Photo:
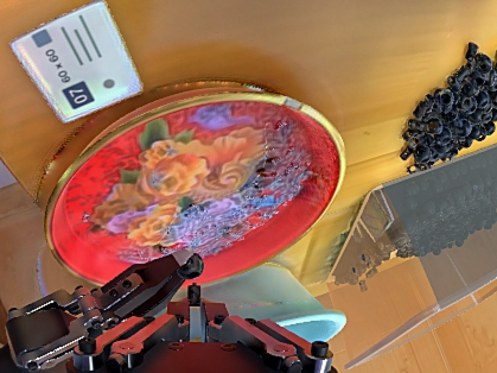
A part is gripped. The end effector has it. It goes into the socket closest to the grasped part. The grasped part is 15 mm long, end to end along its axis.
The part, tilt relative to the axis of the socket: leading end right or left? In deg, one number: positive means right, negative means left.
17
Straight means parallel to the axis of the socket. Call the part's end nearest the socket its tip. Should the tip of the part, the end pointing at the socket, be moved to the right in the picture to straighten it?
No
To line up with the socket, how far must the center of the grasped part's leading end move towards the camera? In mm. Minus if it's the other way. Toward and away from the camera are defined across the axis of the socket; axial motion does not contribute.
2
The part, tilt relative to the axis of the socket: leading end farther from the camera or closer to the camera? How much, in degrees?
closer, 14°
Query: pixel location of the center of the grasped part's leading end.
(194, 282)
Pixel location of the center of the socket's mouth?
(192, 275)
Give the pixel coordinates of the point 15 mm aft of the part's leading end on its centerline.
(193, 306)
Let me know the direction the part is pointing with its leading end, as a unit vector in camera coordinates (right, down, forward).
[0.04, -0.95, 0.31]
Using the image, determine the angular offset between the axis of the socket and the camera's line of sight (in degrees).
66°
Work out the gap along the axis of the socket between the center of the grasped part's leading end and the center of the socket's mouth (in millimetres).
4 mm
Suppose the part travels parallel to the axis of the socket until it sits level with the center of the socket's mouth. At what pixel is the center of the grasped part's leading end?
(192, 276)
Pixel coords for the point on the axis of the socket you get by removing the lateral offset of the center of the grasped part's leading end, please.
(194, 281)
